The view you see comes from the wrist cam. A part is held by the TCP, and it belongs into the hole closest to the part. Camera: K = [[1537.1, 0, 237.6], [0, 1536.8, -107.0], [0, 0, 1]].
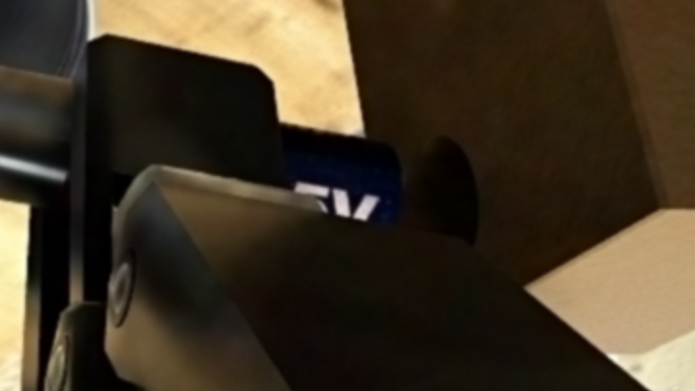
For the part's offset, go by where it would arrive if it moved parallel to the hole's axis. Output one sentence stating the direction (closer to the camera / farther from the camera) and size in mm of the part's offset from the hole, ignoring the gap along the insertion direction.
The part is 5 mm farther from the camera.
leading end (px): [378, 202]
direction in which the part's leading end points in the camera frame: [0.94, 0.22, 0.27]
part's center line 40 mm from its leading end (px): [43, 140]
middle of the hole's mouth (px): [439, 208]
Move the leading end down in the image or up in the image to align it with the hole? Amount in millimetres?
down, 1 mm
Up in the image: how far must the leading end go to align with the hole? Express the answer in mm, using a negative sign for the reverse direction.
-1
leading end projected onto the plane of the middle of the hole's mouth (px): [415, 203]
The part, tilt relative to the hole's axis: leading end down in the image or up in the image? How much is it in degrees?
down, 8 degrees
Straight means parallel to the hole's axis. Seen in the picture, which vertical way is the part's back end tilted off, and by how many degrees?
Up, 8°
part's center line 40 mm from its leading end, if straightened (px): [45, 195]
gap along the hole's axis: 5 mm
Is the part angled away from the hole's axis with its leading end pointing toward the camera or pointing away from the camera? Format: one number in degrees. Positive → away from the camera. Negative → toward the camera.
-6
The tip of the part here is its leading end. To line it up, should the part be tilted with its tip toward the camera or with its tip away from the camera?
Tilt it 6° with its tip away from the camera.
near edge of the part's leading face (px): [403, 202]
